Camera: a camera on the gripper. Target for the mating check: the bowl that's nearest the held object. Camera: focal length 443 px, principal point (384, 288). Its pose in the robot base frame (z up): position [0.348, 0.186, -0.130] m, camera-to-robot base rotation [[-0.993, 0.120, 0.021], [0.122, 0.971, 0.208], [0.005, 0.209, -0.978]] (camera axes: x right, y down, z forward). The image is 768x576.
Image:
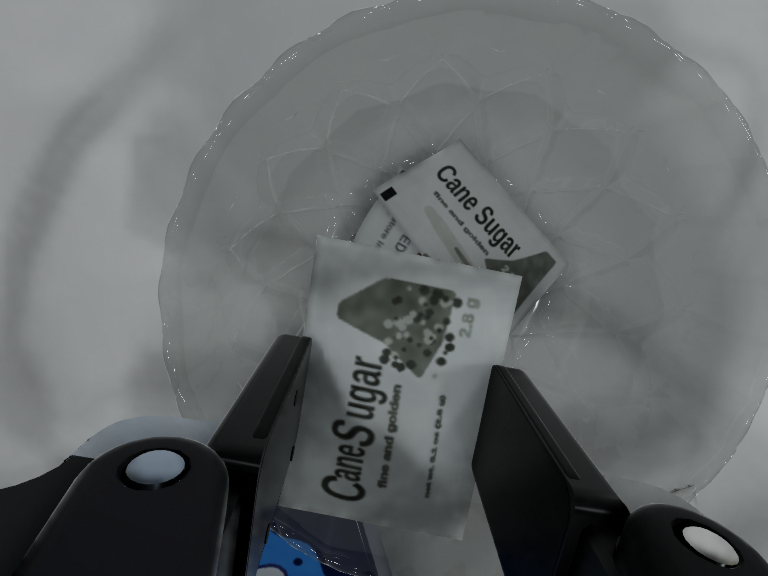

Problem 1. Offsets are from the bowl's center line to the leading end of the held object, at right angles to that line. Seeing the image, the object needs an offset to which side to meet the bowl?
The right
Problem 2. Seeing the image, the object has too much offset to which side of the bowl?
The left
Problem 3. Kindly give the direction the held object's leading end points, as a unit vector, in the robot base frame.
[-0.01, 0.00, -1.00]
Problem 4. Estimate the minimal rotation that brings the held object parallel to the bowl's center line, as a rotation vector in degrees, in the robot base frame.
[0, 0, 0]
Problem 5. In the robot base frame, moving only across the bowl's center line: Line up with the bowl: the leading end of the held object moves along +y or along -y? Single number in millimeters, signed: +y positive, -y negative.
-9.1
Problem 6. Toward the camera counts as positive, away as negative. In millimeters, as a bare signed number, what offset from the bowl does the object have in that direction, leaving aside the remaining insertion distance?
-5.9
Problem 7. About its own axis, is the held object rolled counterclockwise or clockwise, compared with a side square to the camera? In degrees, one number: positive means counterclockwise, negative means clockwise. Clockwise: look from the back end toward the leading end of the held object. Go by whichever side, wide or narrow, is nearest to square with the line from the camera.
-13
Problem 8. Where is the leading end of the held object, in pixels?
(395, 398)
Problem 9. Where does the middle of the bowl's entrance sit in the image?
(473, 334)
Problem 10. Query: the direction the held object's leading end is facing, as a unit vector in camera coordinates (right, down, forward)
[0.00, -0.21, 0.98]
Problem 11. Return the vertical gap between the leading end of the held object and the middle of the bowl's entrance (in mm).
5.1 mm
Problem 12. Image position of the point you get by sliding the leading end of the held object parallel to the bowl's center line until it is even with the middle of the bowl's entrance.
(394, 386)
